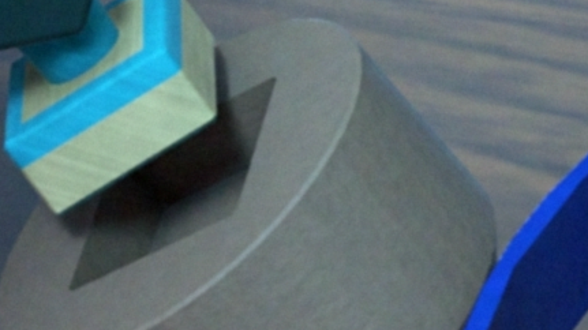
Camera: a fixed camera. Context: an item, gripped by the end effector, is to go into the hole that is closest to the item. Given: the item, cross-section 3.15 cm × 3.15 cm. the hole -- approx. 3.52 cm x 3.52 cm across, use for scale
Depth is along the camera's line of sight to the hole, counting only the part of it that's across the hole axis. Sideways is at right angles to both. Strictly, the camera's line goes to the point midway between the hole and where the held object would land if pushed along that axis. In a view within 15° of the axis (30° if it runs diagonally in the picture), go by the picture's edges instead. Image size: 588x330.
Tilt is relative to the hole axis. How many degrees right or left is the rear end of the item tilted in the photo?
5° right.
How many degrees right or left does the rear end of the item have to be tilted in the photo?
5° left.
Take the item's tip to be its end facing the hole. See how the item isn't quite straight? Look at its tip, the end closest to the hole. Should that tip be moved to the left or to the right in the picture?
Right
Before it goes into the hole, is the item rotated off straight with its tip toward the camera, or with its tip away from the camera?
It's rotated with its tip toward the camera.
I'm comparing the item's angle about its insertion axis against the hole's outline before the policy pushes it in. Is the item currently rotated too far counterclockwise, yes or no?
Yes.
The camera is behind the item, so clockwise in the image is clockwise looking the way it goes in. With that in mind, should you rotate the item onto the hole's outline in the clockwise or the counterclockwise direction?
Rotate it in the clockwise direction.
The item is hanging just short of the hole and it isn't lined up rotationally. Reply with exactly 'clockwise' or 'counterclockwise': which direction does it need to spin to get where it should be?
clockwise
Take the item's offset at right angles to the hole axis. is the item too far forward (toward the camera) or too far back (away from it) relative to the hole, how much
too far back, 7.2 mm
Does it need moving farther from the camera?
No.
